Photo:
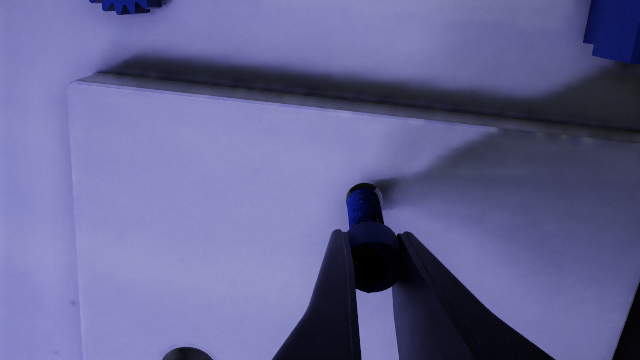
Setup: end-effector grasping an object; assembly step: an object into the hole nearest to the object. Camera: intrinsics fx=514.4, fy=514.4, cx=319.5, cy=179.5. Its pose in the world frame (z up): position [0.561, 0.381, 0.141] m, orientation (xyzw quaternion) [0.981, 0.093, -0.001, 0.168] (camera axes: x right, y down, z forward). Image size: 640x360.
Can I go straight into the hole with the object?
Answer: Not yet. Tilt the object's tail end 7.1° nearer to the camera, pivoting on its leading end. Then guide it straight in.
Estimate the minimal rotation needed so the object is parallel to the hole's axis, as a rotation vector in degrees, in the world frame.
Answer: [-7, -2, 0]
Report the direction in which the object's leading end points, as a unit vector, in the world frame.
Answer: [-0.04, 0.12, -0.99]
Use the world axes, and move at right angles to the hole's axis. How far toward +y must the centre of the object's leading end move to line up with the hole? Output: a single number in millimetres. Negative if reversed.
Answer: 0.0
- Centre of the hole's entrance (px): (364, 199)
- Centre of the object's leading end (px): (363, 201)
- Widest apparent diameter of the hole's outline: 36 px
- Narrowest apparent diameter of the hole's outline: 33 px
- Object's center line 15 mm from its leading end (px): (366, 233)
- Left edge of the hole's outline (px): (346, 202)
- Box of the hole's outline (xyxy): [346, 183, 382, 216]
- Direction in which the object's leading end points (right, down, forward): [0.02, -0.44, 0.90]
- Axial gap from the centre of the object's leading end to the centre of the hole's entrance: 1.4 mm
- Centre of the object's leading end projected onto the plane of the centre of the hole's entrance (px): (362, 199)
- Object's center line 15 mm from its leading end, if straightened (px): (366, 226)
